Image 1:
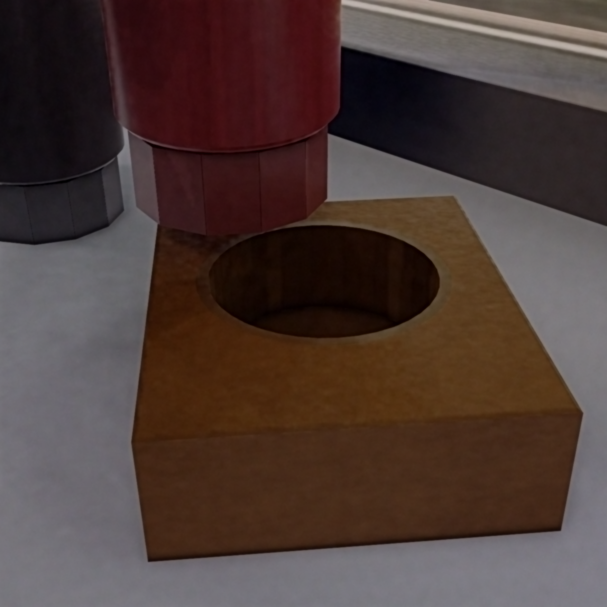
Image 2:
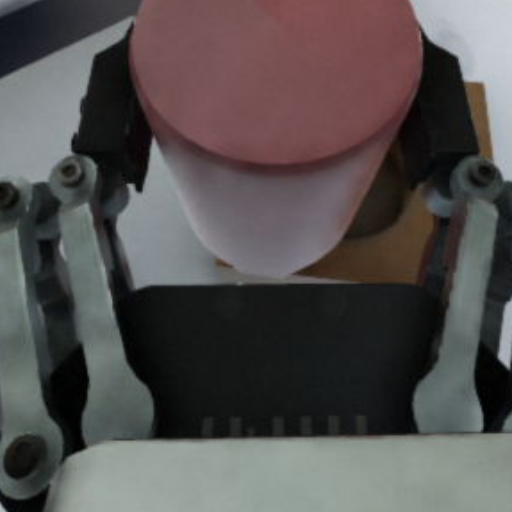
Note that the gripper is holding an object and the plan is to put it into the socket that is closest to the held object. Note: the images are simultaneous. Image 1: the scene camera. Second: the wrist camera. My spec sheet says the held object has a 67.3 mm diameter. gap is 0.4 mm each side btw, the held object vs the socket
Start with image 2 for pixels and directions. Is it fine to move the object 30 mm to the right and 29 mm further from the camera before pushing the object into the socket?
Yes. It's already straight, so go ahead.
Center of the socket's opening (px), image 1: [323, 275]
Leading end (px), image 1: [232, 192]
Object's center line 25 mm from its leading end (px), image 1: [228, 116]
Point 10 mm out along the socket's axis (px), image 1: [323, 244]
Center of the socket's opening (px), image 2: [344, 164]
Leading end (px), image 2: [270, 202]
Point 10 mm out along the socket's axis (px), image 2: [347, 156]
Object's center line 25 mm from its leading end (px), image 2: [270, 182]
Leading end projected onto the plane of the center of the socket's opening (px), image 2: [270, 211]
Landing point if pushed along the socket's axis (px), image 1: [234, 230]
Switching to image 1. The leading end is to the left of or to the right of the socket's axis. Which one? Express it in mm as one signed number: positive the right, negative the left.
-27
